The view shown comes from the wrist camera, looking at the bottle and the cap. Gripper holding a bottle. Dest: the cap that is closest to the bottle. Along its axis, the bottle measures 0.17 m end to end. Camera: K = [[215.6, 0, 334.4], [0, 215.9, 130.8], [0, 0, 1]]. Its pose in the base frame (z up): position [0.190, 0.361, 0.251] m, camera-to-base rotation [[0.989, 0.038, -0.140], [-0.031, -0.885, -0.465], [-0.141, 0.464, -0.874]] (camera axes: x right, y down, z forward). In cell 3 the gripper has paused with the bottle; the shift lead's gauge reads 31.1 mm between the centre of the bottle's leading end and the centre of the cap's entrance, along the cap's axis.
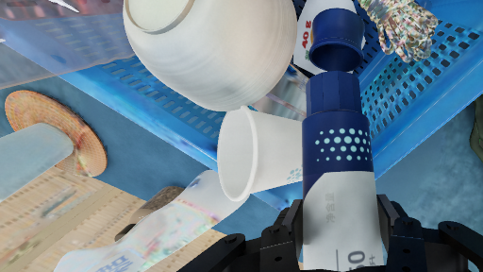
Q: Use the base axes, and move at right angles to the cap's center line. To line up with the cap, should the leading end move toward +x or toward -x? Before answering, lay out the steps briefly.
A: Move to the right ≈ 1.0 mm, along [0.99, -0.11, -0.13]
Move further from the camera ≈ 13.7 mm, along [-0.17, -0.65, -0.74]
x: 1.0 × 0.99 + 13.7 × -0.17 = -1.3 mm
Answer: -x

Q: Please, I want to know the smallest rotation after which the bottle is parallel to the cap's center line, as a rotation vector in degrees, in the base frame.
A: [2, -5, -6]

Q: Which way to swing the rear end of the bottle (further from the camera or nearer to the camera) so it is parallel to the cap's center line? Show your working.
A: If it were straight, the bottle would be seen about 65° from end-on
It's seen about 61° from end-on
Its rear end leans 65 - 61 = 4° nearer to the camera, so its leading end points further from the camera
Answer: further

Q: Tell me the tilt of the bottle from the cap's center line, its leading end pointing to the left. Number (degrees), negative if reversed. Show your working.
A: Leading end at (332, 85)
50 mm back along its center line: (336, 148)
If it were straight, that would be at (327, 148)
The difference has a component of 8.5 px to the right
At about 1.39 px/mm, that's 8.5 / 1.39 = 6.1 mm
Its rear end leans asin(6.1 / 50) = 7° that way, so its leading end points to the left
Answer: 7

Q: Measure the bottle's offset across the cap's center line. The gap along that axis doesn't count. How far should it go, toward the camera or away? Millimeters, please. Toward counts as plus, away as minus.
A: -13.7 mm

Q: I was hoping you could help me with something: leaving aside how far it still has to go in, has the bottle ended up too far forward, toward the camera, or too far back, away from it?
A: forward

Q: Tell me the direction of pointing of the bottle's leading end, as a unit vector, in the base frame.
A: [-0.13, 0.72, -0.69]
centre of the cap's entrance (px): (336, 59)
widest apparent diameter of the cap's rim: 49 px
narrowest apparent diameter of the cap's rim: 28 px
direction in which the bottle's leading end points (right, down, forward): [-0.06, -0.96, 0.29]
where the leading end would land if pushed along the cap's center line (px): (335, 49)
